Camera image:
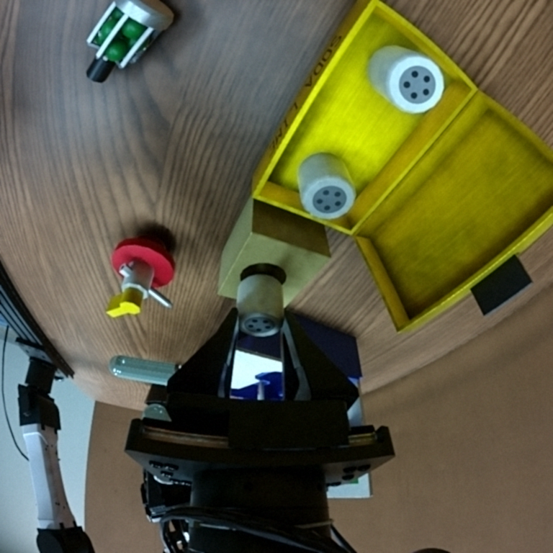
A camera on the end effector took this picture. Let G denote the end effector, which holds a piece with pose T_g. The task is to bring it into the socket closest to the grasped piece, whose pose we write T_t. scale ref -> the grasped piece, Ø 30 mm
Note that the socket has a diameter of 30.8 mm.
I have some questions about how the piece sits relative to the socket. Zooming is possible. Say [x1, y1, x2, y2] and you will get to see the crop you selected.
[190, 250, 310, 370]
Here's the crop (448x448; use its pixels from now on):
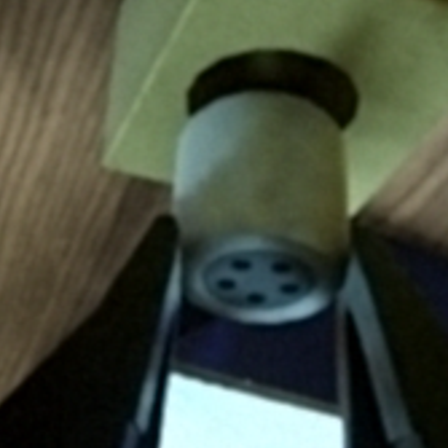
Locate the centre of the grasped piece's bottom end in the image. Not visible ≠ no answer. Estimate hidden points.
(263, 141)
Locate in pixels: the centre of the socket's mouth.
(272, 104)
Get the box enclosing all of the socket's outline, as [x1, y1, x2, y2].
[185, 48, 359, 153]
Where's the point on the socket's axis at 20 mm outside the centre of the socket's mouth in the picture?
(272, 199)
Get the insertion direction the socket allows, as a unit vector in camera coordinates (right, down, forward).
[-0.03, -0.79, 0.61]
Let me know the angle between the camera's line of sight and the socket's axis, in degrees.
53 deg
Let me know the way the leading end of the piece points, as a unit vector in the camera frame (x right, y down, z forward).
[-0.01, -0.74, 0.67]
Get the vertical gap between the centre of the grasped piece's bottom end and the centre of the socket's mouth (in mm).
3.1 mm
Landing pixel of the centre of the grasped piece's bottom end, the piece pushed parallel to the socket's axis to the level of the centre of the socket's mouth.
(263, 127)
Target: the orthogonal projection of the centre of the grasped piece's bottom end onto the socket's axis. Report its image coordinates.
(272, 118)
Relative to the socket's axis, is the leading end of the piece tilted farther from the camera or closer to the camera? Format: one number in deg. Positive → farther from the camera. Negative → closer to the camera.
+5
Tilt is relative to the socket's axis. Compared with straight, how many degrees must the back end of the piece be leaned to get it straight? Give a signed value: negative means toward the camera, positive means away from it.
+5°
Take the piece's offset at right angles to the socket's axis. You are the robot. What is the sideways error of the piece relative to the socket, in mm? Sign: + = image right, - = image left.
-1.7 mm
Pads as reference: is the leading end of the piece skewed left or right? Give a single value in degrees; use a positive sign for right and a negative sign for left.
0
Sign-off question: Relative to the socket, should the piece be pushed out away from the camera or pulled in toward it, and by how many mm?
In toward the camera, 7.0 mm
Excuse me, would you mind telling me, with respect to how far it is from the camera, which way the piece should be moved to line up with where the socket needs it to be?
Nearer the camera
